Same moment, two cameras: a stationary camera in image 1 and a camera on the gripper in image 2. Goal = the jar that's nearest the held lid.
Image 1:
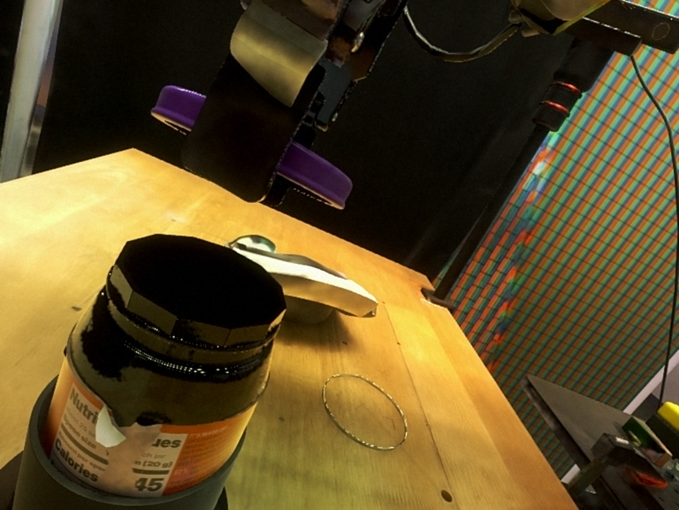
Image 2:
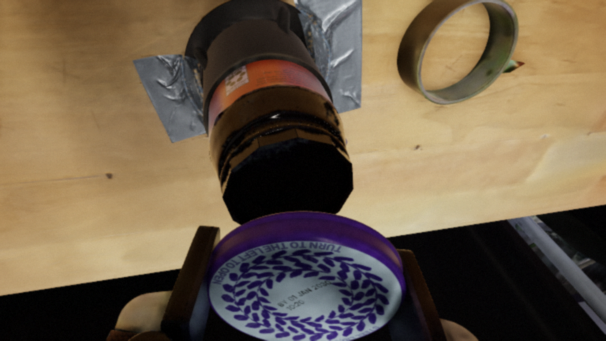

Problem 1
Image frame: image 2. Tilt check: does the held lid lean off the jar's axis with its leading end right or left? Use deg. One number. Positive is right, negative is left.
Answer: 13
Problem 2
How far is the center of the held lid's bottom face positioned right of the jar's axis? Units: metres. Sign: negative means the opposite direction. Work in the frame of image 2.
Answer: -0.0027
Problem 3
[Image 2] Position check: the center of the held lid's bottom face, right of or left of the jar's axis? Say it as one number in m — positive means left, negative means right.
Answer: 0.0027
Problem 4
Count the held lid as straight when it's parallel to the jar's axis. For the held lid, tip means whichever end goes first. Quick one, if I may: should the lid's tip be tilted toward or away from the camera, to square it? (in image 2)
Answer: Toward
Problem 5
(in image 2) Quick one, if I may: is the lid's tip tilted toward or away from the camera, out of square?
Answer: Away
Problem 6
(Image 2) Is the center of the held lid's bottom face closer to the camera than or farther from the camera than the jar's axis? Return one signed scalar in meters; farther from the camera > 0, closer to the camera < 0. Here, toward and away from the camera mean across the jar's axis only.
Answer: -0.0005
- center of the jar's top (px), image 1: (209, 275)
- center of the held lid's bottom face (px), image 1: (253, 166)
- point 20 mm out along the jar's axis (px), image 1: (228, 226)
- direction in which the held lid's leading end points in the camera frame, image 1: [-0.43, 0.90, 0.07]
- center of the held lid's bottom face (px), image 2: (305, 277)
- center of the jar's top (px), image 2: (290, 193)
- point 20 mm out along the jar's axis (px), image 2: (300, 227)
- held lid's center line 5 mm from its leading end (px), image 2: (305, 290)
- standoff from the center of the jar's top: 0.0421 m
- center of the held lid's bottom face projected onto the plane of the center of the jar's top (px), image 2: (284, 194)
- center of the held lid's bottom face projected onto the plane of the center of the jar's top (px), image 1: (211, 271)
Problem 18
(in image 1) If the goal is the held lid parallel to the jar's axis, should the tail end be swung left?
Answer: yes
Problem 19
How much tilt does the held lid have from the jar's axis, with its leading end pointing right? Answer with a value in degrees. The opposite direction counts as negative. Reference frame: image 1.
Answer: -3
